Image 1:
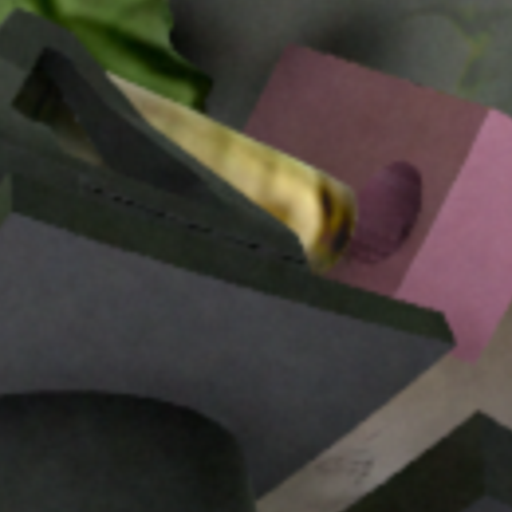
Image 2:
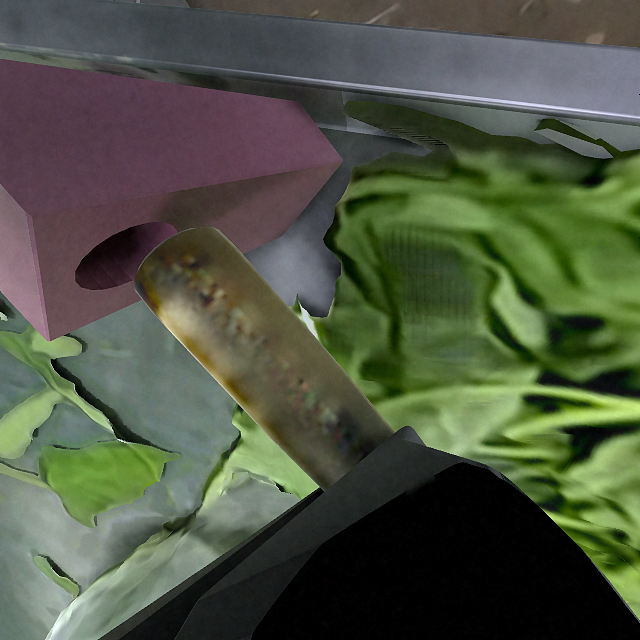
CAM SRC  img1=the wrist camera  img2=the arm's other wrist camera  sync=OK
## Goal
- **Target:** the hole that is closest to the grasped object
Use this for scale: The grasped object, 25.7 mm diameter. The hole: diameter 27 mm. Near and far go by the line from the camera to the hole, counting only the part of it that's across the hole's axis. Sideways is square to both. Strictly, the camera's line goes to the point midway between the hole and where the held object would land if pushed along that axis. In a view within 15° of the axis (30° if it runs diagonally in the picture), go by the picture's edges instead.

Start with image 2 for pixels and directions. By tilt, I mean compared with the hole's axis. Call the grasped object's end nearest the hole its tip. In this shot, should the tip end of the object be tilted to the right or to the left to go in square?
It should be tilted to the right.
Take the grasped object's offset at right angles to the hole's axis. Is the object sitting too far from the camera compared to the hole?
No
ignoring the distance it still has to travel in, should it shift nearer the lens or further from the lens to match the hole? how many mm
further from the lens, 7.2 mm
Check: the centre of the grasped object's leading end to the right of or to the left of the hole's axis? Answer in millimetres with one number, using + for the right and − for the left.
8.4
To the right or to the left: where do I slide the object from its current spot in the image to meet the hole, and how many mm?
To the left, 8.4 mm
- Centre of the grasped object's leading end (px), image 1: (330, 234)
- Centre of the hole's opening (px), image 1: (383, 212)
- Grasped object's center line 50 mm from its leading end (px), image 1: (151, 155)
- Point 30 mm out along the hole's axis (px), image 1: (285, 166)
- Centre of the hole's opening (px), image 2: (132, 257)
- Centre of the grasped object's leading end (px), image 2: (175, 255)
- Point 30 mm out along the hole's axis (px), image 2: (207, 343)
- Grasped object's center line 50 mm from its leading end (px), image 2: (305, 399)
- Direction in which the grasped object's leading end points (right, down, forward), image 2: [-0.65, -0.75, -0.09]
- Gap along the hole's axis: 8.4 mm
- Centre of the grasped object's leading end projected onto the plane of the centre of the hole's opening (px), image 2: (152, 228)
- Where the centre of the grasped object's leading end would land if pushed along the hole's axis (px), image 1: (356, 246)
